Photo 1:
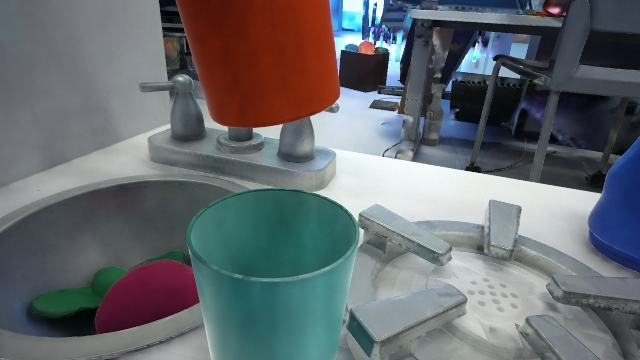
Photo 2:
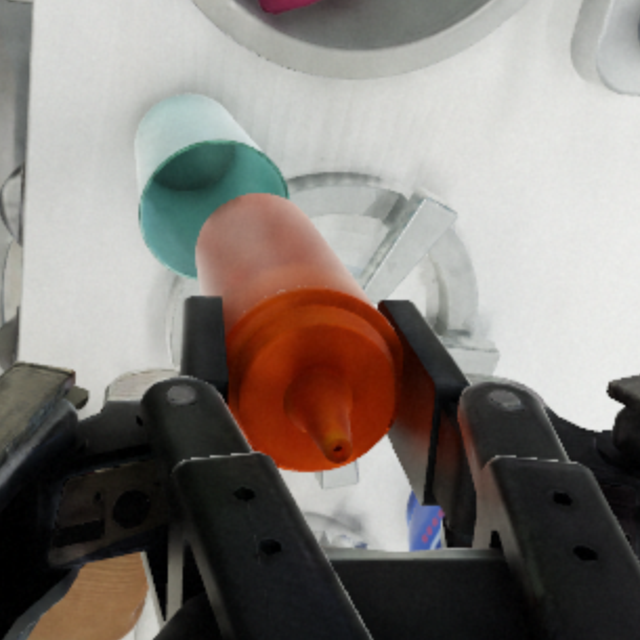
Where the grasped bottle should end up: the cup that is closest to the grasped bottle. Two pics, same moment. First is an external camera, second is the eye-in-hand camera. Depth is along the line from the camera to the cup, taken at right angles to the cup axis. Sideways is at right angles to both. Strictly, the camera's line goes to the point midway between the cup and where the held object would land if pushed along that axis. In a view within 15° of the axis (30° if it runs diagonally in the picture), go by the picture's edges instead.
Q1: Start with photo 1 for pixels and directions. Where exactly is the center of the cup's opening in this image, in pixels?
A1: [275, 224]
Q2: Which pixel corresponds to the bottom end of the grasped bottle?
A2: [276, 105]
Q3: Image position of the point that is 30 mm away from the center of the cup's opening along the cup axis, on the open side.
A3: [275, 120]
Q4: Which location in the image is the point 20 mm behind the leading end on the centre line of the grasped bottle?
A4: [259, 23]
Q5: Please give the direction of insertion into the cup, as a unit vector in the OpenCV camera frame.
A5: [-0.05, 0.90, 0.42]
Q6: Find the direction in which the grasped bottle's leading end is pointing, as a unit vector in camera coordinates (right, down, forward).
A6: [0.14, 0.87, 0.47]
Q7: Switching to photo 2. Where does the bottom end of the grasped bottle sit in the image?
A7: [257, 252]
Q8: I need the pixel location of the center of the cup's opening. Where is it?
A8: [215, 213]
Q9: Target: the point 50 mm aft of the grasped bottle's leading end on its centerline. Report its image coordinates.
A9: [283, 316]
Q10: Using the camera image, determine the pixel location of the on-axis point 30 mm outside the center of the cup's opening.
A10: [233, 256]
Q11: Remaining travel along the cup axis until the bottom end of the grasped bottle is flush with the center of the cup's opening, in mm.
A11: 32 mm
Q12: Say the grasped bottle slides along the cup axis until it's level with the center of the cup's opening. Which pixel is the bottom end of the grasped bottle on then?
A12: [235, 206]
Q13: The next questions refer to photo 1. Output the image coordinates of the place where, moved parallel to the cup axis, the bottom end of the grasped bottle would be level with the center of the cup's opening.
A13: [276, 213]
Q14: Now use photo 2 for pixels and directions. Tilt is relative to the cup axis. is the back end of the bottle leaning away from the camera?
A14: no
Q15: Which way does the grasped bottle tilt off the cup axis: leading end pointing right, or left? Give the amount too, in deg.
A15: right, 1.2°
